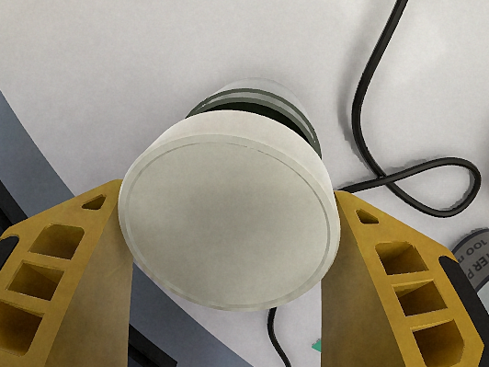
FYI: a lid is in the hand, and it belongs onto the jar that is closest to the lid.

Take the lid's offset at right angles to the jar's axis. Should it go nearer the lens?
Yes

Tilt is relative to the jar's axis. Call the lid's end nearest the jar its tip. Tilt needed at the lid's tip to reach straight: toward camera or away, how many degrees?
Away, 5.2°

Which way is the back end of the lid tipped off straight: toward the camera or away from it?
The back end is tipped away from the camera.
